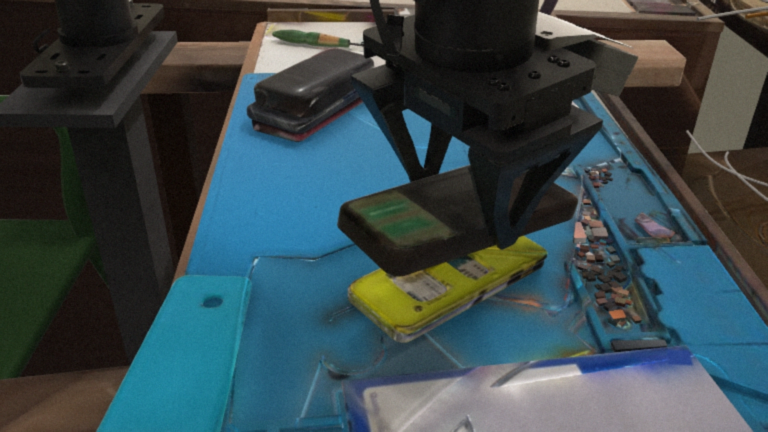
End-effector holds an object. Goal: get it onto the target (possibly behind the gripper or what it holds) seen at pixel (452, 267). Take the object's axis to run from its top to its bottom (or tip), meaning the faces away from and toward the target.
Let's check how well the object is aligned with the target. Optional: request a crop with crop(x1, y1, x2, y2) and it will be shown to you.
crop(320, 40, 650, 370)
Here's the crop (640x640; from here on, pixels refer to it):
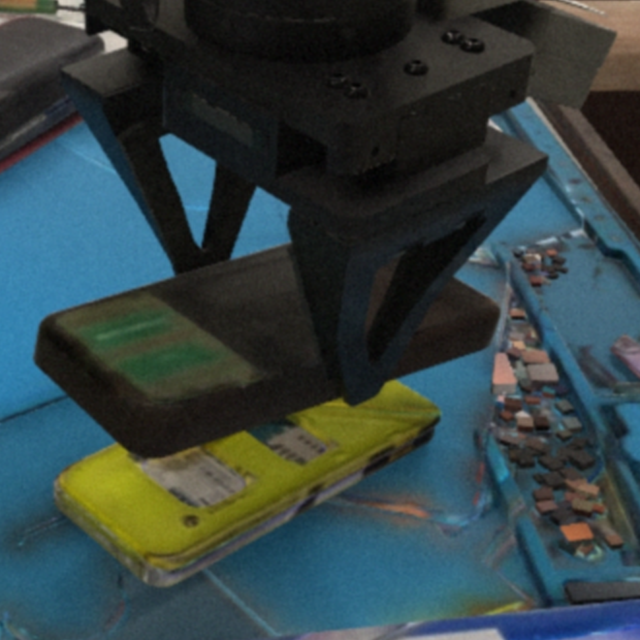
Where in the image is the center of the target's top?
[256, 440]
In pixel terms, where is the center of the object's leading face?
[263, 345]
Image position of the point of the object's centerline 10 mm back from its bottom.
[268, 316]
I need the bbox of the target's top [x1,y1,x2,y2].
[50, 338, 449, 569]
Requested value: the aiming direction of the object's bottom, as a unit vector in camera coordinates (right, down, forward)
[-0.10, 0.85, 0.52]
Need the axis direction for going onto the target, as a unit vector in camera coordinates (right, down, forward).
[-0.01, 0.84, 0.55]
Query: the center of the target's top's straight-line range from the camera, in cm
43.1 cm
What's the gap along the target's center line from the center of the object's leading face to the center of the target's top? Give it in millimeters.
37.1 mm
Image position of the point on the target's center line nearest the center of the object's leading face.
[264, 341]
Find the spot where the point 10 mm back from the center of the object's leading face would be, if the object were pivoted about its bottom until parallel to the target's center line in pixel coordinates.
[265, 317]
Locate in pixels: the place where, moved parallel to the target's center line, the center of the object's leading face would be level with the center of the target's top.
[255, 445]
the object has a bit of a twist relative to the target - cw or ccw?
cw
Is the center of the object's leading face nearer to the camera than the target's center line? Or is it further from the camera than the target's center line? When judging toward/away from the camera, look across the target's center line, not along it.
nearer
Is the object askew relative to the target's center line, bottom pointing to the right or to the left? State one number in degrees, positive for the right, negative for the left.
-5
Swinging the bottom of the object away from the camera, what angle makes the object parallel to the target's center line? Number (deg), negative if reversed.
3
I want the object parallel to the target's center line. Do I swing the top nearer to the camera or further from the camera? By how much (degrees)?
3° nearer
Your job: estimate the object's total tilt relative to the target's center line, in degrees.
6
